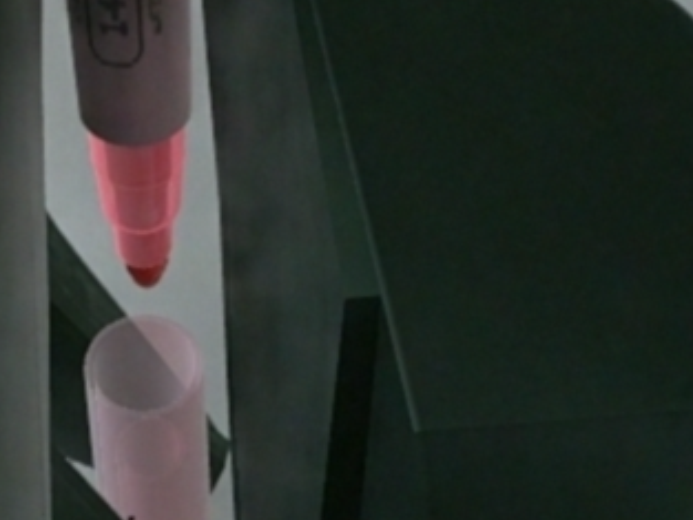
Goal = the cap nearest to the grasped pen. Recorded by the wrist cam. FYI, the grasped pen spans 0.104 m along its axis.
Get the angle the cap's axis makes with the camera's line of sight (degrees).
35
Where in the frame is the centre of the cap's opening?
(144, 364)
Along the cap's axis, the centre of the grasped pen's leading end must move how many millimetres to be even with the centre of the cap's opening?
2.9 mm
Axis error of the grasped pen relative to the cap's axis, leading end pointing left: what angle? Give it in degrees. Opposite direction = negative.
0
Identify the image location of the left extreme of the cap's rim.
(93, 367)
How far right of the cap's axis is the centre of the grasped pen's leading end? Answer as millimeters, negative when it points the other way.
0.7
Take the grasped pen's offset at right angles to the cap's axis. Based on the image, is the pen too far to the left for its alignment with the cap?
No
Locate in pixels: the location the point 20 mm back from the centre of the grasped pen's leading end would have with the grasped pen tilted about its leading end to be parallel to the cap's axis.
(137, 158)
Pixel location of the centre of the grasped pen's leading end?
(145, 285)
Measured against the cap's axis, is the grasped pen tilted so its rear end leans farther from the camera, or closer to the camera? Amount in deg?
1° farther
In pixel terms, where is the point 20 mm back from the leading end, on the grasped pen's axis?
(137, 155)
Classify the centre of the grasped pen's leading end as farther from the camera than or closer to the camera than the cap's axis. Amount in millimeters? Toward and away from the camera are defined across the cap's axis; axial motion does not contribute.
7.8 mm farther
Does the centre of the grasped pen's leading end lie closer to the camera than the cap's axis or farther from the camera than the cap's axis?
farther
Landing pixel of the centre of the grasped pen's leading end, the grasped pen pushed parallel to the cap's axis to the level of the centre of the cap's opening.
(146, 302)
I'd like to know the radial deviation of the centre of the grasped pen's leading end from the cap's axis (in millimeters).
7.9
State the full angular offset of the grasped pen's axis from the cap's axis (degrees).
1
